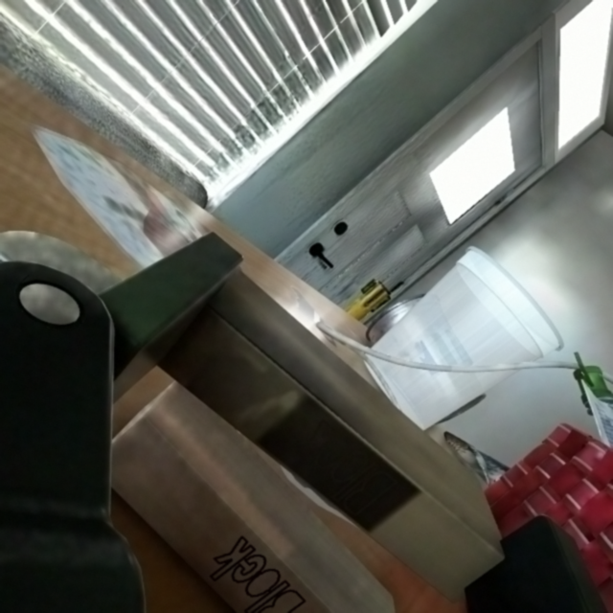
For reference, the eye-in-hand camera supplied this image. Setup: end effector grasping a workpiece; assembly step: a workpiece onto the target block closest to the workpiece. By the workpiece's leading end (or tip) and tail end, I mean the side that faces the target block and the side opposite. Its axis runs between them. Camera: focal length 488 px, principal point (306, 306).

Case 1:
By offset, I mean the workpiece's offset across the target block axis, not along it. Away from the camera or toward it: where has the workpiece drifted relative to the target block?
Toward it
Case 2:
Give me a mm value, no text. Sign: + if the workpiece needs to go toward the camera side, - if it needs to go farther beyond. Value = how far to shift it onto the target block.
-3.7
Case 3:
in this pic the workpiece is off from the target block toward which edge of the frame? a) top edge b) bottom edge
a
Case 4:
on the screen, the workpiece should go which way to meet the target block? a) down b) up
a
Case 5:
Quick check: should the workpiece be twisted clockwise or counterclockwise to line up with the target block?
clockwise
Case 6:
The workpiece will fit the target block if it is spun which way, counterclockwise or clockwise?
clockwise
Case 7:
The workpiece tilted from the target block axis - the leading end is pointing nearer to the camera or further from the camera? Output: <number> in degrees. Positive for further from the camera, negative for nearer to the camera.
8
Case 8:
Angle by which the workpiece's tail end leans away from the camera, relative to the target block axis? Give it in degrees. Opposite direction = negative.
-8
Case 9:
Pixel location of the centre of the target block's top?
(287, 520)
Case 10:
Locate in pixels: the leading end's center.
(314, 450)
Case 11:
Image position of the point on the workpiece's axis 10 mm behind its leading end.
(348, 420)
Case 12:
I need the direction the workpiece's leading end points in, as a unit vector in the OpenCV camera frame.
[-0.67, 0.69, 0.28]
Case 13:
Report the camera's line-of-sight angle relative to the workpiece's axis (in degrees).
63°
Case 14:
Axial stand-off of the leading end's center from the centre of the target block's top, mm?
15.1 mm
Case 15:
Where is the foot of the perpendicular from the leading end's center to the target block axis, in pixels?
(341, 478)
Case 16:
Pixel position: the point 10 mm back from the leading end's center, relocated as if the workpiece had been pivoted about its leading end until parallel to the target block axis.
(352, 420)
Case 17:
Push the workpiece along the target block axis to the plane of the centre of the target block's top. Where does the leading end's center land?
(260, 493)
